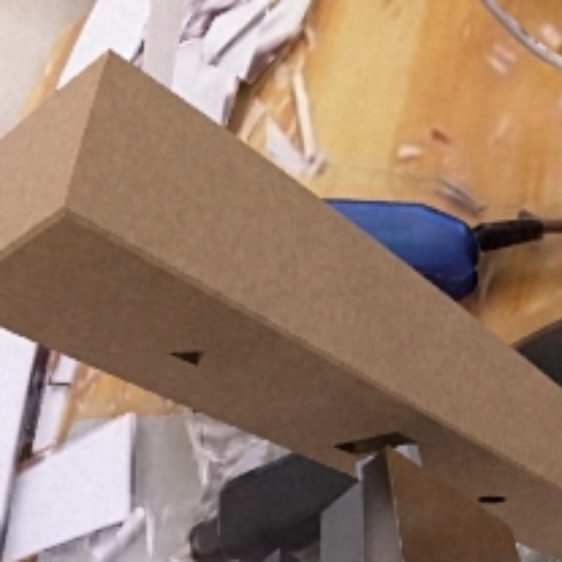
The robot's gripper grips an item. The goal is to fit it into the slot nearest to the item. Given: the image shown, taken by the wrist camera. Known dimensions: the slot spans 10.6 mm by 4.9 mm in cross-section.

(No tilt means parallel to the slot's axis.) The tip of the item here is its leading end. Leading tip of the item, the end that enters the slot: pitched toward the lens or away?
Toward the lens
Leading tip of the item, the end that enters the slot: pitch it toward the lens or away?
Away
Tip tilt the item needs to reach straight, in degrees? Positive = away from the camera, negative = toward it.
+6°
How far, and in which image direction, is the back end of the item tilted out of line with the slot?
14° to the right
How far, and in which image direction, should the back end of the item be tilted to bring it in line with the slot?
14° to the left
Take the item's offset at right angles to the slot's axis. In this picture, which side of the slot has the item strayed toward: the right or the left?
It has strayed toward the right.
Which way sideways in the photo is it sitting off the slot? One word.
right
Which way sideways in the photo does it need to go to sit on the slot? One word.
left
